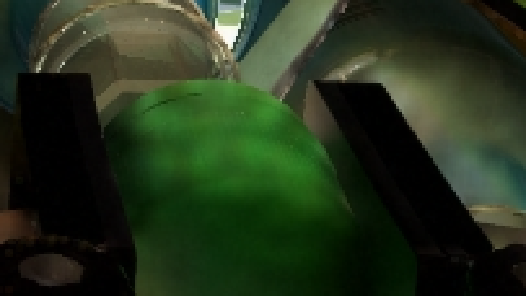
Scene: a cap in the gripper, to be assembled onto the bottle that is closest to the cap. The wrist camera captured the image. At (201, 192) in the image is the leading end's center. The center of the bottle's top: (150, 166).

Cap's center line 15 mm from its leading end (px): (228, 274)
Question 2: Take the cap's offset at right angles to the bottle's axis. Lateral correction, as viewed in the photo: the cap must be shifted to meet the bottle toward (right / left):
Left
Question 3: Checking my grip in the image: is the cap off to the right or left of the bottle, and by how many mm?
Right, 4 mm
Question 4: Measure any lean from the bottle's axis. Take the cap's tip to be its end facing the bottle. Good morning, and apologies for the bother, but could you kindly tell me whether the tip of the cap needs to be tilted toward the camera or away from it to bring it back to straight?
Away
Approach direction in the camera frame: [-0.02, -0.21, 0.98]
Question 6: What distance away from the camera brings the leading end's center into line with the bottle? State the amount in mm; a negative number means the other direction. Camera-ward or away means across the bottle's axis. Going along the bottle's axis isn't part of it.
0
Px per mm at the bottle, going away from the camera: 8.8
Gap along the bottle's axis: 10 mm
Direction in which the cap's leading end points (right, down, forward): [-0.04, -0.29, 0.96]
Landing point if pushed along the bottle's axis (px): (188, 152)
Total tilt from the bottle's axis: 5°
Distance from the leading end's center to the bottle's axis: 4 mm
